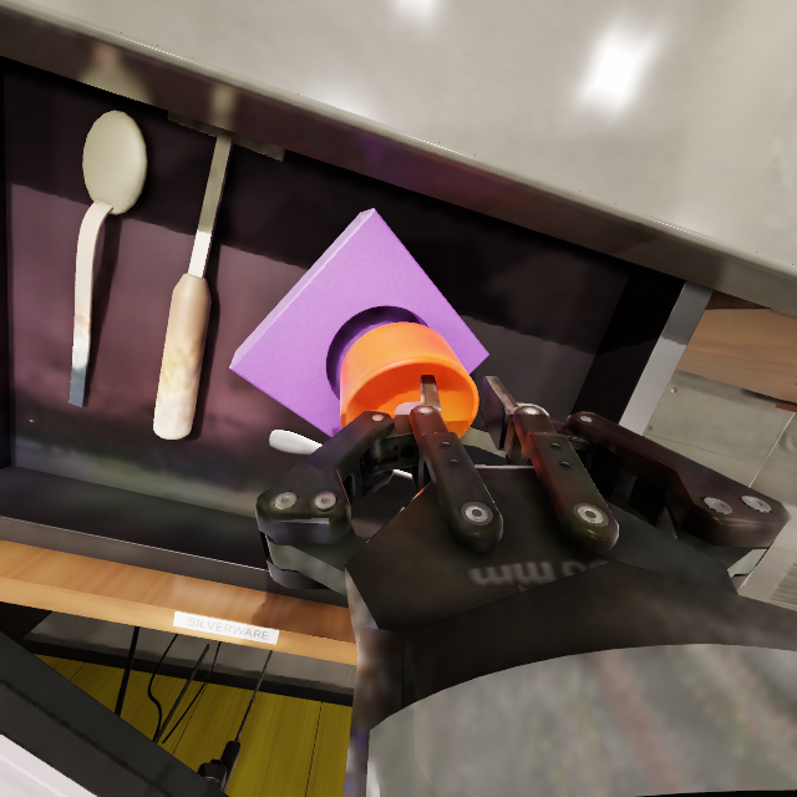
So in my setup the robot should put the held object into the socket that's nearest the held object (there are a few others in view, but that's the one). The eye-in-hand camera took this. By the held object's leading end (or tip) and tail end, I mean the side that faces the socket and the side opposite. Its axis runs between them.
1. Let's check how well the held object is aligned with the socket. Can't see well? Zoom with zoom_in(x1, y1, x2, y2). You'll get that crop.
zoom_in(290, 270, 500, 480)
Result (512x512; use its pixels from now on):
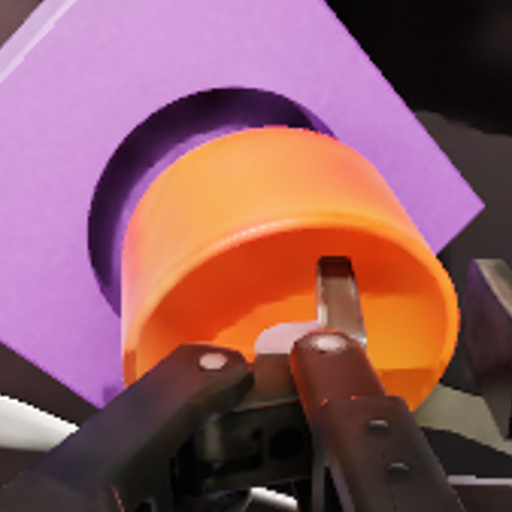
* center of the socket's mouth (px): (230,231)
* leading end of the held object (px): (261,248)
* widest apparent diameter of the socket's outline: 283 px
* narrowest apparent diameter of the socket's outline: 257 px
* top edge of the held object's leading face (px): (267,123)
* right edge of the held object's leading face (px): (390,243)
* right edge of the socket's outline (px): (359,217)
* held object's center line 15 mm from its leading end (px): (274,293)
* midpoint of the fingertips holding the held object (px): (404,298)
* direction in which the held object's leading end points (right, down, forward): [-0.18, -0.64, 0.75]
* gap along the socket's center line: 7.6 mm
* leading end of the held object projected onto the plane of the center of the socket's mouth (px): (250,236)
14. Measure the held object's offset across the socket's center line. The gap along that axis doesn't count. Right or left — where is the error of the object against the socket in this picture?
Right
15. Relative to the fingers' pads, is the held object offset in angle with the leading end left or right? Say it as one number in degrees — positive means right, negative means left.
-11
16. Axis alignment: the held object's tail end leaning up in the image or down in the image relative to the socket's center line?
down
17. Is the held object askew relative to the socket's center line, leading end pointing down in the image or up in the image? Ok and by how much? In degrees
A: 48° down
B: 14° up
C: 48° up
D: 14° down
B
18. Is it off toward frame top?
No
